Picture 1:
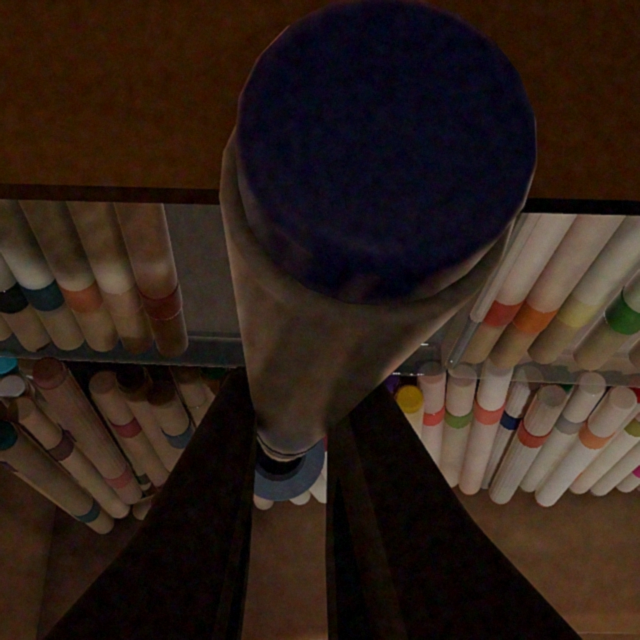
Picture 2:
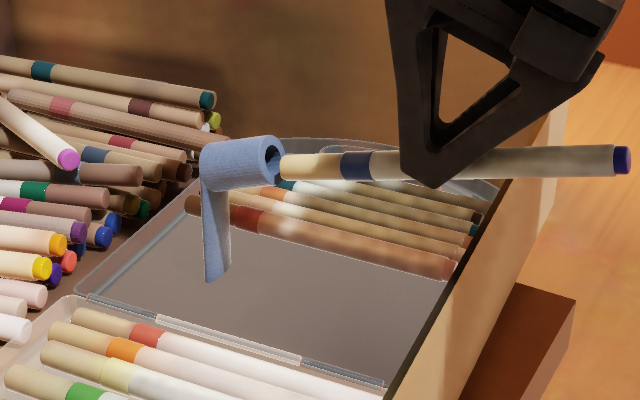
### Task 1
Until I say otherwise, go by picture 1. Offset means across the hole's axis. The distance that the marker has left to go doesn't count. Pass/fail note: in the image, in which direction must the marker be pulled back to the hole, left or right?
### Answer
Left
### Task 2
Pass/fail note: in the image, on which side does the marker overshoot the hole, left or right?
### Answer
Right
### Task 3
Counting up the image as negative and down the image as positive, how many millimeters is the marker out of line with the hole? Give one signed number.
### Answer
-3 mm
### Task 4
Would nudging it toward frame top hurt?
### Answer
Yes
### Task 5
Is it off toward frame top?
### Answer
Yes
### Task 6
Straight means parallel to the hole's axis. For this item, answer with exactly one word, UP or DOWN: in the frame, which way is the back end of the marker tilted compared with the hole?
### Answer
UP
